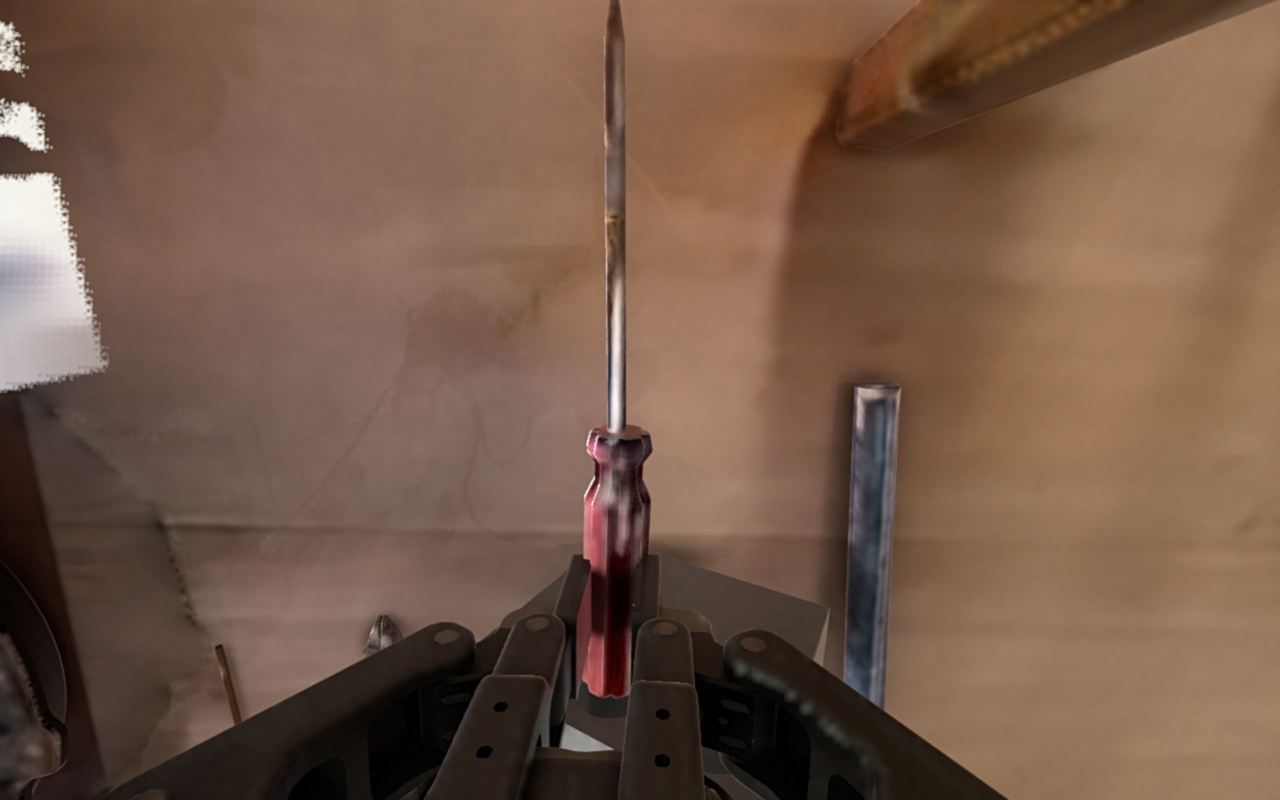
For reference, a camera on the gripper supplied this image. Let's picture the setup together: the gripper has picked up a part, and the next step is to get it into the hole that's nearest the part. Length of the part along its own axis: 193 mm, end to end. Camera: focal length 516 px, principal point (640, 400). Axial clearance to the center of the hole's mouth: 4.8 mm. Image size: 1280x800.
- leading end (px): (611, 681)
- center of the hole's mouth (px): (610, 689)
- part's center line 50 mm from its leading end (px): (615, 539)
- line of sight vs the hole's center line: 46.1°
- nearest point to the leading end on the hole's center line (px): (610, 677)
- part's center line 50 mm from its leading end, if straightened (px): (612, 542)
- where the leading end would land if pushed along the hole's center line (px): (611, 693)
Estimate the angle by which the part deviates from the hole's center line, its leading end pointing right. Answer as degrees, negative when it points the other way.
-0.8
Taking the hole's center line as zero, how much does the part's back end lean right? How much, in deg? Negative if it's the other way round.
0.8
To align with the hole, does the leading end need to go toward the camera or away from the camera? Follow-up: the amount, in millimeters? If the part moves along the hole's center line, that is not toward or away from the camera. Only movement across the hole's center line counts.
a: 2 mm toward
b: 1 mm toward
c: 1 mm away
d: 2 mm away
d
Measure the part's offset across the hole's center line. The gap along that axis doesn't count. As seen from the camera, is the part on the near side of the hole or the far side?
near
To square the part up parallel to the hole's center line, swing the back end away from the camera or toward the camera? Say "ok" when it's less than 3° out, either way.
ok
